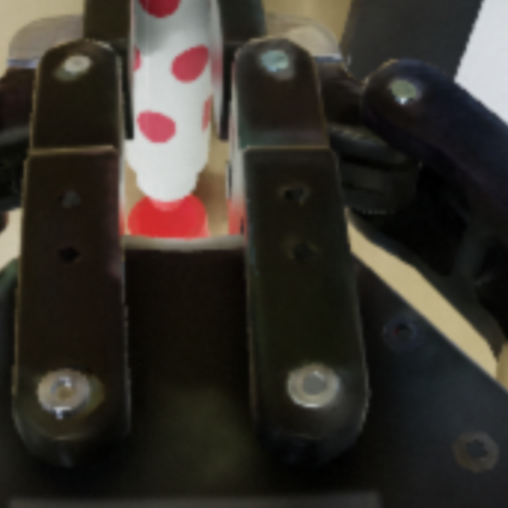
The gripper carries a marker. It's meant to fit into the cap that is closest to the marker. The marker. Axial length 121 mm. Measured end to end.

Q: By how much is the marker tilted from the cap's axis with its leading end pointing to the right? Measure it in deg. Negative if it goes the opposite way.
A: -9
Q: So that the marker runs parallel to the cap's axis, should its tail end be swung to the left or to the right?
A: left
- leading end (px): [166, 202]
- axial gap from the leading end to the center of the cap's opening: 3 mm
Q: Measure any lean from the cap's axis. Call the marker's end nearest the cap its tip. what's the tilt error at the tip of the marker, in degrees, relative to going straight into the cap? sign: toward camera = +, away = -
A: -2°
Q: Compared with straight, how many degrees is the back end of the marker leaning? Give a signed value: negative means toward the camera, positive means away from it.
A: -2°
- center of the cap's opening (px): [166, 219]
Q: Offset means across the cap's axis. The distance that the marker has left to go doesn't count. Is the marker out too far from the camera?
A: Yes
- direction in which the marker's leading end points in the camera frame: [-0.03, 0.75, 0.67]
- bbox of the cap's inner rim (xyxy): [136, 196, 196, 242]
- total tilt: 9°
